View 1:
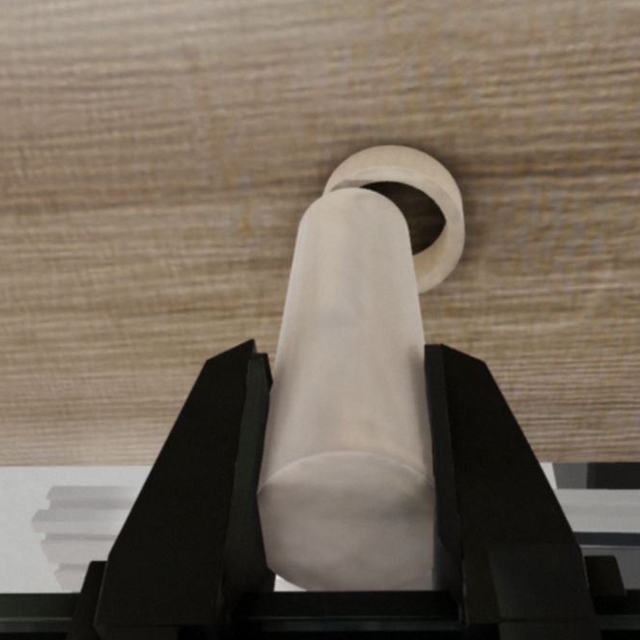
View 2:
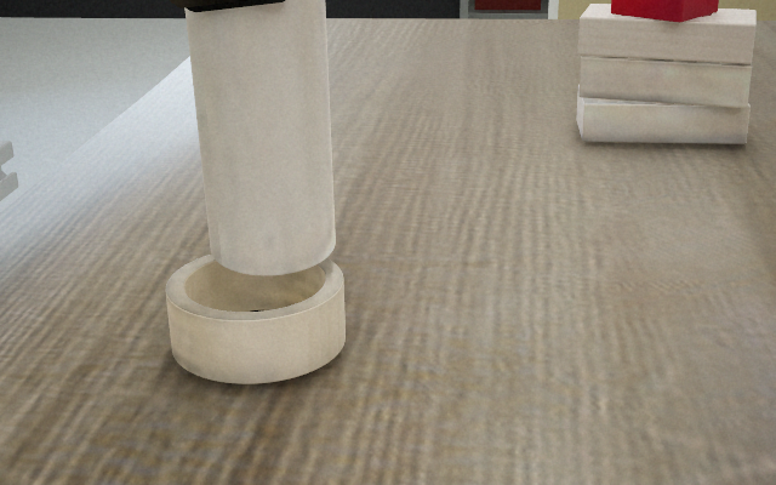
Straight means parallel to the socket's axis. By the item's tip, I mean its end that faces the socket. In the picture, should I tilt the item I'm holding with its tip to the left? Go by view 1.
No
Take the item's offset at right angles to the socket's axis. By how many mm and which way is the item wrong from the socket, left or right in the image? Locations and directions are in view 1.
9.2 mm left
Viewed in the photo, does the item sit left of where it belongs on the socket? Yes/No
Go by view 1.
Yes
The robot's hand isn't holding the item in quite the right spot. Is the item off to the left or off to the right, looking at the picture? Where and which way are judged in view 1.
It's off to the left.
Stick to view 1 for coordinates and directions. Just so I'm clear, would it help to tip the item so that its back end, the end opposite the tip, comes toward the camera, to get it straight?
No
